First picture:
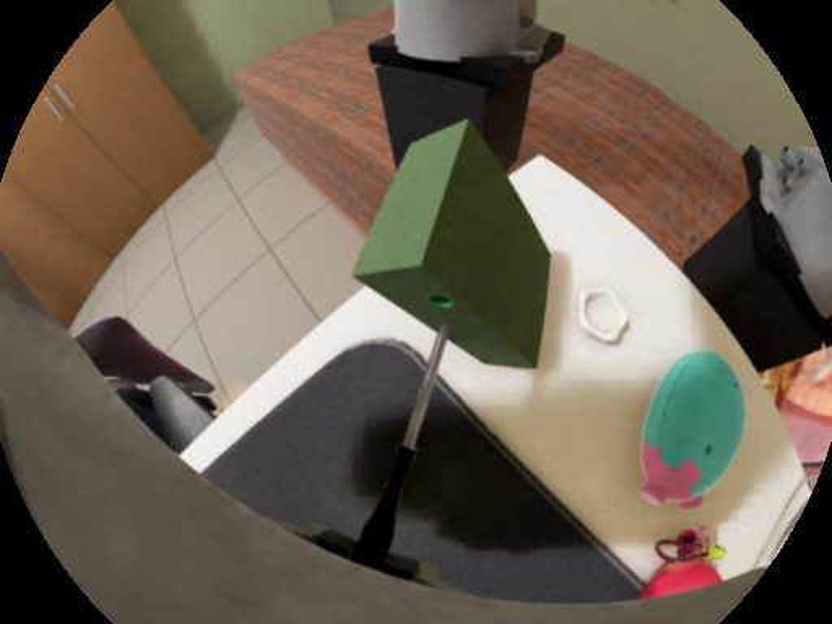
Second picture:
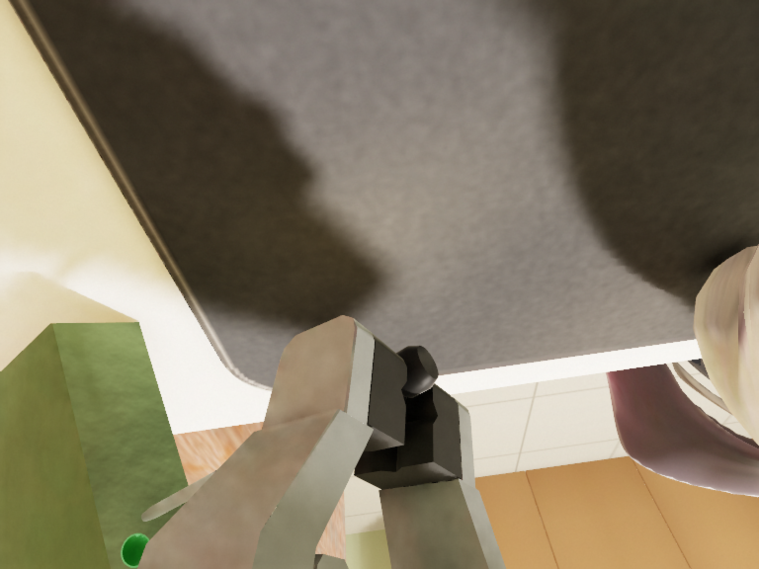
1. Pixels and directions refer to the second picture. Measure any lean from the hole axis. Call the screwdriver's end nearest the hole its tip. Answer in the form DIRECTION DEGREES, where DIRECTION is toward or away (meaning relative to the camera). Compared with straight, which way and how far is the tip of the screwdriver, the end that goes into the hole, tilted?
toward 2

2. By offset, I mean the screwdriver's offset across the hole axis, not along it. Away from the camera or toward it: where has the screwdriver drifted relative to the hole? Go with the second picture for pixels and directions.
Away from it

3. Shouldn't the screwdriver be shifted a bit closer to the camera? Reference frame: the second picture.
Yes

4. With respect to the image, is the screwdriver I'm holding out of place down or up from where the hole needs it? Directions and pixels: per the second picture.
up

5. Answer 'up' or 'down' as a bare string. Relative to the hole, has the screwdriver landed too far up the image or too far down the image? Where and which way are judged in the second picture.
up
